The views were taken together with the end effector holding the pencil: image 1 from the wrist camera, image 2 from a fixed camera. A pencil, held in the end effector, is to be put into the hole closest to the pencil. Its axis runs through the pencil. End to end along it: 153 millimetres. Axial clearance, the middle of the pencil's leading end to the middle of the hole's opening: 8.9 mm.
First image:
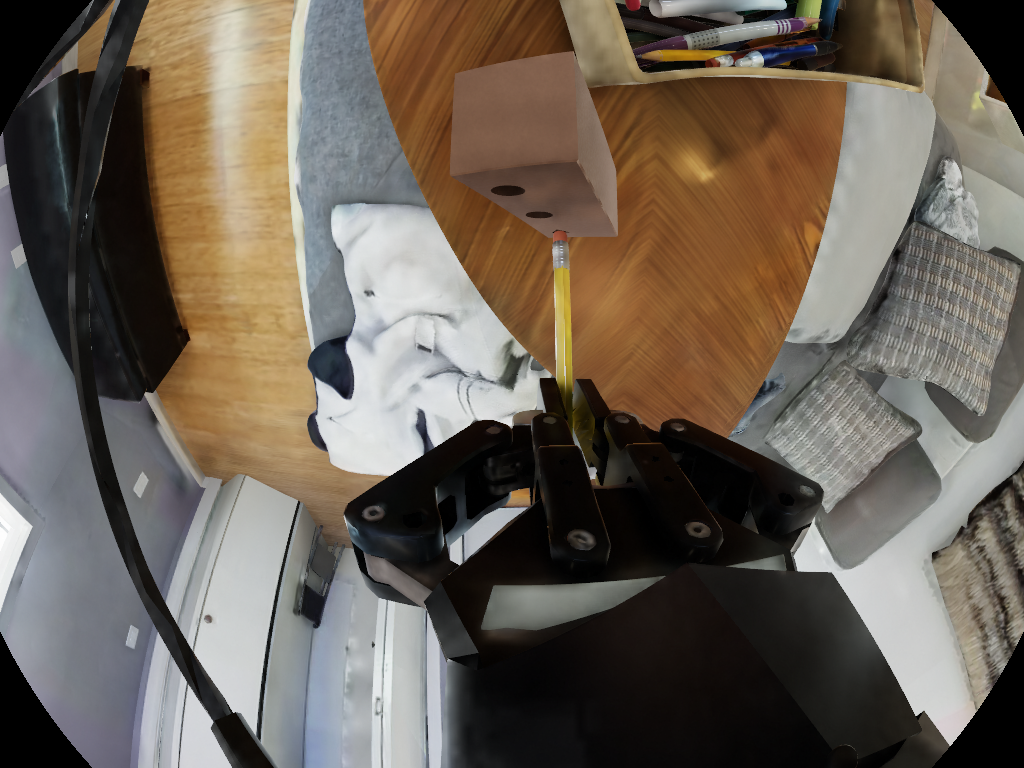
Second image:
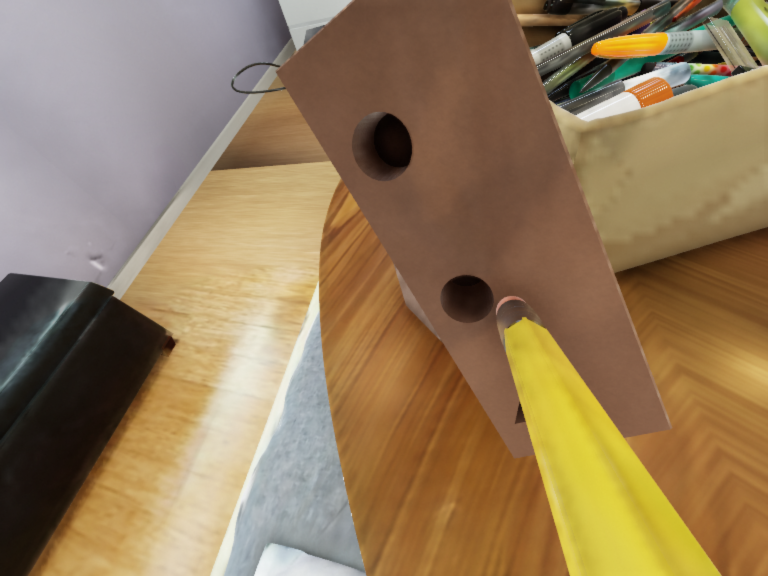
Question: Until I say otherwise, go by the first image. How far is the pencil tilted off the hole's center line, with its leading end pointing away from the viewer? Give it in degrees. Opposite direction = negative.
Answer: 16

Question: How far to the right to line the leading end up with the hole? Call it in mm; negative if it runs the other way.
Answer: -10

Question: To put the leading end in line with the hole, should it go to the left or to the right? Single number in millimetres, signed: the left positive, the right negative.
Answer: 10

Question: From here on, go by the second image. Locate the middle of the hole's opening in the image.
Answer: x=466, y=299

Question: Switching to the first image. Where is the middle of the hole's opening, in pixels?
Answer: x=539, y=215

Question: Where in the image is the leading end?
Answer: x=559, y=233

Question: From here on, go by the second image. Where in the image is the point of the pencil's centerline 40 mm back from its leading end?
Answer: x=561, y=416

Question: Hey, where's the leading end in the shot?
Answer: x=512, y=311

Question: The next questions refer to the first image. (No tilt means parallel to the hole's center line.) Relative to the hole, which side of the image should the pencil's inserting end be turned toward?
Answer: Right

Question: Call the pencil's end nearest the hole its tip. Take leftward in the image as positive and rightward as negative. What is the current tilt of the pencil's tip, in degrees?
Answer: 2°

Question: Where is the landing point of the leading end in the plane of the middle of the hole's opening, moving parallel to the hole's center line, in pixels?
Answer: x=559, y=215

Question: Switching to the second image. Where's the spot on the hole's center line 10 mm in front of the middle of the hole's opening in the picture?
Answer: x=467, y=322

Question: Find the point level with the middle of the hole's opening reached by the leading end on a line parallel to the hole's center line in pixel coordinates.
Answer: x=507, y=291

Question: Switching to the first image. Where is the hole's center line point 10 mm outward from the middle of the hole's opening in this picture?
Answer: x=539, y=235

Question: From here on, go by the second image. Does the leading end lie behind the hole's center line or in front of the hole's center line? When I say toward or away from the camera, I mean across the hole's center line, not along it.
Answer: in front

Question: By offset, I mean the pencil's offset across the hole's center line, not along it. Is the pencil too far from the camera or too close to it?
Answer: Too close to the camera, by 1 mm.
